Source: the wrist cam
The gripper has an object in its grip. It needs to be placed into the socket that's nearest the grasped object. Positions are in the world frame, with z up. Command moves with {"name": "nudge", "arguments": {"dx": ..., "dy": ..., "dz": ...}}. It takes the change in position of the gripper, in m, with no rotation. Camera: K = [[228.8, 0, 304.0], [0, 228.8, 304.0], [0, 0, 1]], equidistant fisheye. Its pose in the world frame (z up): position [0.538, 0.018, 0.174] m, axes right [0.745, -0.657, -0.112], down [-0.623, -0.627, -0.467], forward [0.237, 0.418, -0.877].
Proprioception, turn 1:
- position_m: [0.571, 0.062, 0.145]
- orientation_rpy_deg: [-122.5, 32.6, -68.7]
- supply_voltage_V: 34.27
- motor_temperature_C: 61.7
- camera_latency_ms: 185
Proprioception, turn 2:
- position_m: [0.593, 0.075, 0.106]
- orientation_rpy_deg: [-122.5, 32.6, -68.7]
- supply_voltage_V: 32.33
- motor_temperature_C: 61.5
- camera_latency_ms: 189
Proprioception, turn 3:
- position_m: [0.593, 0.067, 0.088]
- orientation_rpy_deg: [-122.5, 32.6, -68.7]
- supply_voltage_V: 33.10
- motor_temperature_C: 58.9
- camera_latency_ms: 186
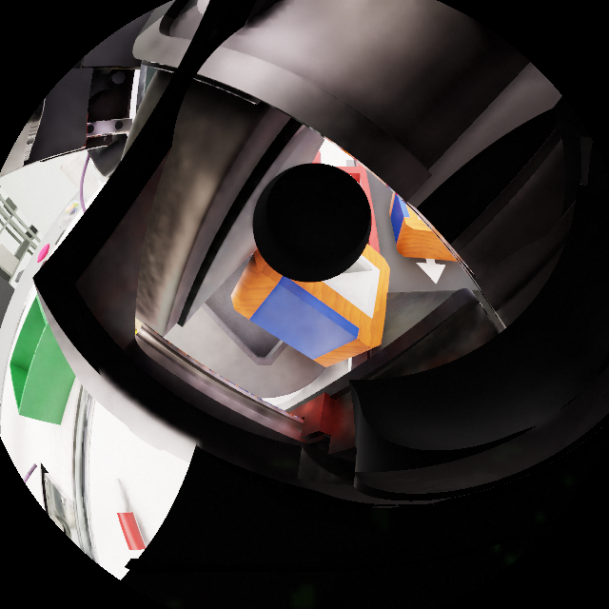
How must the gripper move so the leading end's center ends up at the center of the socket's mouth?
{"name": "nudge", "arguments": {"dx": -0.016, "dy": 0.026, "dz": -0.009}}

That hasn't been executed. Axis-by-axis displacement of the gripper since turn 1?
[0.022, 0.005, -0.057]

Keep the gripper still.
{"name": "nudge", "arguments": {"dx": 0.000, "dy": 0.000, "dz": 0.000}}
